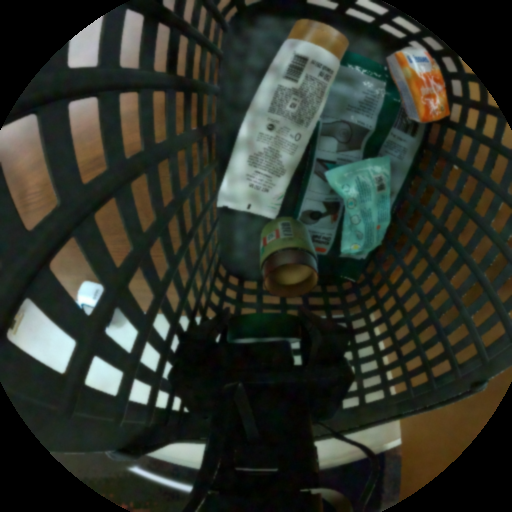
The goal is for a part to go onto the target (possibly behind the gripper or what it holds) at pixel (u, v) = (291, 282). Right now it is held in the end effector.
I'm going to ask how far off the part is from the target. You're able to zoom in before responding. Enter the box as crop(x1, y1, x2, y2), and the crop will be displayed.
crop(150, 180, 340, 370)
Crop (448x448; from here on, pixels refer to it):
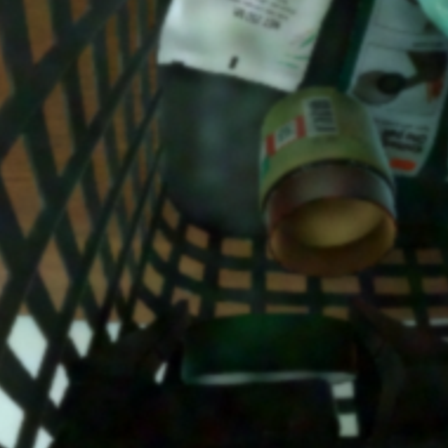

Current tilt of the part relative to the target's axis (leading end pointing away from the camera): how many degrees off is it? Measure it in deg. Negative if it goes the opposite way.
-15

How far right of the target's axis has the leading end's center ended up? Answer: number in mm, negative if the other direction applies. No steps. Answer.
-29.9

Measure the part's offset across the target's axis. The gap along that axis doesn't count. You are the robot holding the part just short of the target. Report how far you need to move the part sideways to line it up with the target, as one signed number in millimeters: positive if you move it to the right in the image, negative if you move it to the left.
+29.9 mm

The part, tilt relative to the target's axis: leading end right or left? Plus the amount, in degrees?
right, 1°

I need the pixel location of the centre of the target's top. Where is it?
(333, 241)

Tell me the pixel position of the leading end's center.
(268, 334)

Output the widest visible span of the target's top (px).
132 px

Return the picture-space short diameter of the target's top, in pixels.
82 px

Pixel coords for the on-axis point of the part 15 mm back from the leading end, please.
(269, 371)

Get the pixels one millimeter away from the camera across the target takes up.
1.4

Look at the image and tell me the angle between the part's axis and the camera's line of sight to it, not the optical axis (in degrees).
77°

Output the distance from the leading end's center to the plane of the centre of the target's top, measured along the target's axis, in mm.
43.3 mm

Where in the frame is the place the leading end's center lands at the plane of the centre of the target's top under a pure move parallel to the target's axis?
(267, 248)

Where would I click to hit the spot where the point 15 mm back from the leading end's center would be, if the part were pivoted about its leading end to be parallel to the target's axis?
(269, 368)
